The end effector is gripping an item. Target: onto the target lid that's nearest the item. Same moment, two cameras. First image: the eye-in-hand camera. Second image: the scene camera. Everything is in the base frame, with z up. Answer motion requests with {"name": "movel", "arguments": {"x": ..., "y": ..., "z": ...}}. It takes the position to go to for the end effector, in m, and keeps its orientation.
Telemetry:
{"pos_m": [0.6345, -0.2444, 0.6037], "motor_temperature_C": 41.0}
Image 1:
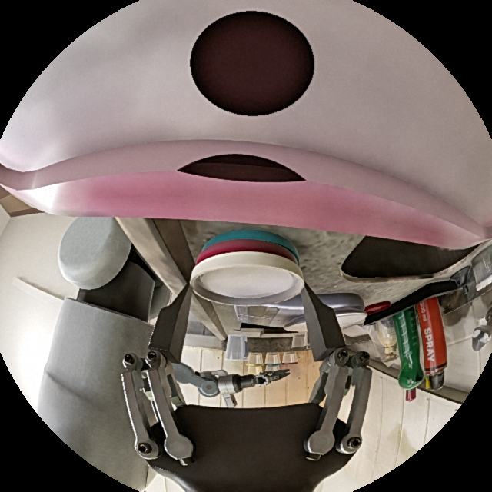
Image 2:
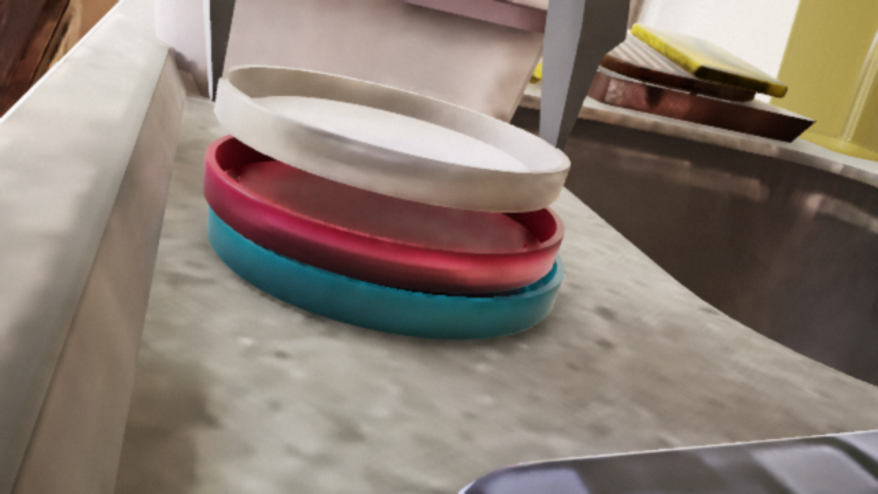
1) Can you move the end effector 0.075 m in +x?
{"name": "movel", "arguments": {"x": 0.7095, "y": -0.2444, "z": 0.6037}}

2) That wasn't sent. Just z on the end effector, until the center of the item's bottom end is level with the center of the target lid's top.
{"name": "movel", "arguments": {"x": 0.6345, "y": -0.2444, "z": 0.5983}}
